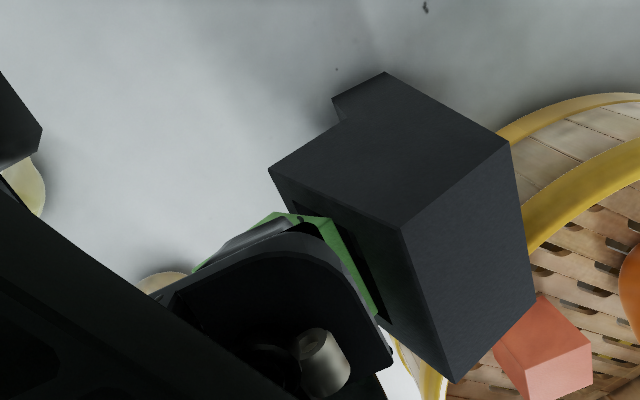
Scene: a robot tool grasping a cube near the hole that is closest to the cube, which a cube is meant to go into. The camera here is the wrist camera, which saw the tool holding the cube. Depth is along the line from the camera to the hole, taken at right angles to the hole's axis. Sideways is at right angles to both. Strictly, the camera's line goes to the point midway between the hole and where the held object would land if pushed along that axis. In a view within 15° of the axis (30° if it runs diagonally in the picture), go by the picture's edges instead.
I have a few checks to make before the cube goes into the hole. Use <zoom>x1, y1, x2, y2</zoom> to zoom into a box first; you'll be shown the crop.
<zoom>250, 160, 480, 390</zoom>
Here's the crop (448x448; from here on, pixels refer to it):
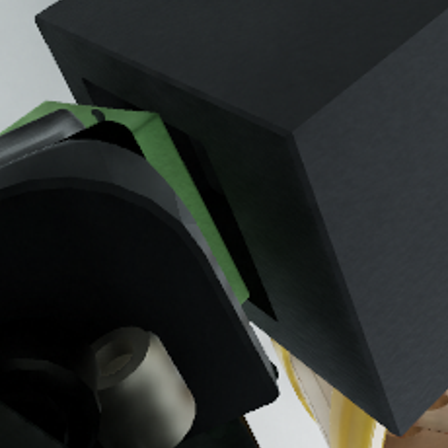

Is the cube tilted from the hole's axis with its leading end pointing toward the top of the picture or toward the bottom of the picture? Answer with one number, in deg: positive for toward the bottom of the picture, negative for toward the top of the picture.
-3

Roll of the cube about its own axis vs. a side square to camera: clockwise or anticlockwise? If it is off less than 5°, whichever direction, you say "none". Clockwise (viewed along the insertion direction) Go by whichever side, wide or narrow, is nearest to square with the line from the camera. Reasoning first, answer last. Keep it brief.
Across its leading end, its midline runs from (96, 103) to (188, 271)
Square to the camera, that would run from (76, 111) to (214, 273)
So it's rolled about 29° clockwise
Final answer: Clockwise

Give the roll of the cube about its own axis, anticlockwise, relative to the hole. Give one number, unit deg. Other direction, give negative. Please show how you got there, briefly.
Across its leading end, its midline runs from (96, 103) to (188, 271)
Matched to the hole, that would run from (107, 105) to (177, 266)
So it's rolled about 10° anticlockwise
Final answer: 10

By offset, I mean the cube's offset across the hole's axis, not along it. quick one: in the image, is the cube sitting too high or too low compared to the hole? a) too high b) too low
a

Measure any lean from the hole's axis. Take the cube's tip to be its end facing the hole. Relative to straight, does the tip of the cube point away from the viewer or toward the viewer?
away

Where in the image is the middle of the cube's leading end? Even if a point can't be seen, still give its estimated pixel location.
(144, 191)

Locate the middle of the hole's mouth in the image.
(175, 194)

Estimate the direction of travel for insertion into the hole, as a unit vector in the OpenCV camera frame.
[0.78, -0.54, 0.32]

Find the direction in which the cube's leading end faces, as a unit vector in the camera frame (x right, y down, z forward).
[0.70, -0.54, 0.46]

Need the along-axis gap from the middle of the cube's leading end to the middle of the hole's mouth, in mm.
3.8 mm

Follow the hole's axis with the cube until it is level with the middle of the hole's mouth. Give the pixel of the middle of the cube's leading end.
(162, 177)

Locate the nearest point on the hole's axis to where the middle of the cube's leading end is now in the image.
(158, 208)
